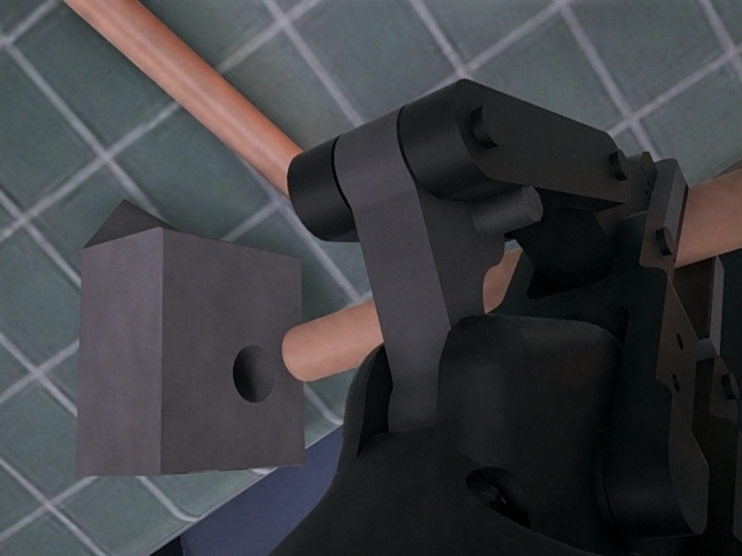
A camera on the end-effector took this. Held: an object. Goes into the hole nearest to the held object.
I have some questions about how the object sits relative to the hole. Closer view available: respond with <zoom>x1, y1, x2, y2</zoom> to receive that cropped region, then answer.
<zoom>190, 270, 400, 480</zoom>
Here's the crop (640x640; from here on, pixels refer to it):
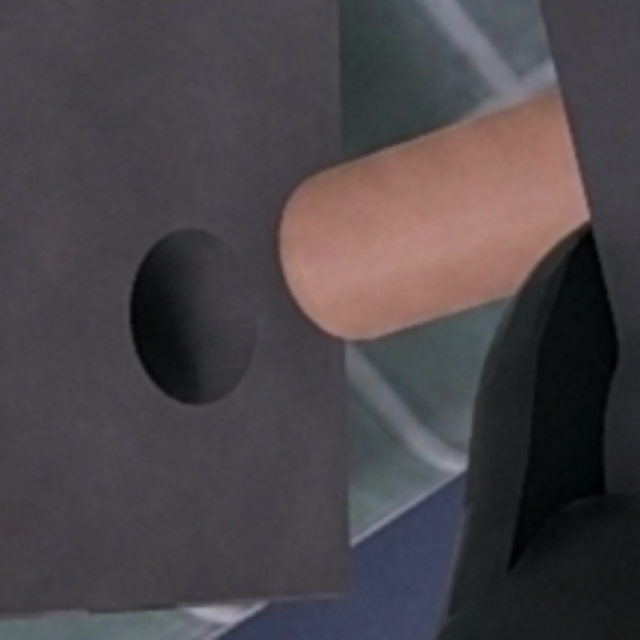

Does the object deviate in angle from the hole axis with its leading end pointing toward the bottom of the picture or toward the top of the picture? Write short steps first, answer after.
Leading end at (318, 264)
10 mm back along its center line: (405, 235)
If it were straight, that would be at (400, 254)
The difference has a component of 18.1 px toward the top of the picture
At about 11.21 px/mm, that's 18.1 / 11.21 = 1.6 mm
Its tail end leans asin(1.6 / 10) = 9° that way, so its leading end points toward the bottom of the picture
So: down

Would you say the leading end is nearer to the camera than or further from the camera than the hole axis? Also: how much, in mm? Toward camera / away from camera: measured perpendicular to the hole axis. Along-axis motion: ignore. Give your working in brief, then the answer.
Leading end at (318, 264), hole at (195, 316)
Gap along the axis ≈ 17.1 mm
Pushed straight in, it lands at (188, 280)
Its miss has a component of 3.3 px nearer to the camera
Scale that way ≈ 7.57 px/mm
Offset = 3.3 / 7.57 = 0.4 mm
So: nearer, 0.4 mm

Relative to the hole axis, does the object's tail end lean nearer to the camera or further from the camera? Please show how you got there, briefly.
Leading end at (318, 264)
10 mm back along its center line: (405, 235)
If it were straight, that would be at (400, 254)
The difference has a component of 8.8 px further from the camera
At about 7.33 px/mm, that's 8.8 / 7.33 = 1.2 mm
Its tail end leans asin(1.2 / 10) = 7° that way, so its leading end points nearer to the camera
So: further

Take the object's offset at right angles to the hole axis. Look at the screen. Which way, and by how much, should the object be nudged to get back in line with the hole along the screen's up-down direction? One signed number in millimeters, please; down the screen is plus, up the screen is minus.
+3.5 mm

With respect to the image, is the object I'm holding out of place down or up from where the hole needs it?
up

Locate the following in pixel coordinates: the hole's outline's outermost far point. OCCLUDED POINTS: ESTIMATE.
(256, 308)

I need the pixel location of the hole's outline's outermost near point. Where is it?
(129, 324)

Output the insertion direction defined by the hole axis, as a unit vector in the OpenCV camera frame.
[-0.79, 0.15, 0.60]

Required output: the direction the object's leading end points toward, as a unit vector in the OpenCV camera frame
[-0.82, 0.31, 0.48]

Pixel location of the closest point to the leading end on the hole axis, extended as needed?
(326, 301)
